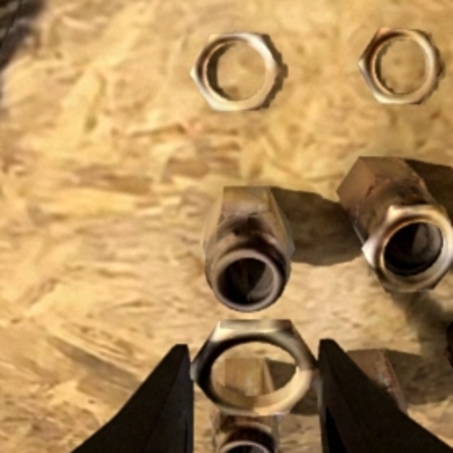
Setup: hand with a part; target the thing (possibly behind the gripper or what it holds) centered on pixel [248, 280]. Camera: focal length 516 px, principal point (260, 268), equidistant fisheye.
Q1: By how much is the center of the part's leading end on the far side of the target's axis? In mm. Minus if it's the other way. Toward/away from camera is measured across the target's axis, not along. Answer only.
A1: 2
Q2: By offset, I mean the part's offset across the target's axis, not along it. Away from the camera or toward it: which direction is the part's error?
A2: Away from the camera.
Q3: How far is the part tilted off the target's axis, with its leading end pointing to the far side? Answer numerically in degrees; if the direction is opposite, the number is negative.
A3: -2
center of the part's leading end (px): (254, 365)
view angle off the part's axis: 41°
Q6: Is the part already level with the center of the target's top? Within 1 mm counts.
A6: no
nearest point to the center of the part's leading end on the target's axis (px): (251, 358)
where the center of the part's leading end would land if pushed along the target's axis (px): (250, 286)
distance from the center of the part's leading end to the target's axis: 2 mm
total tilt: 2°
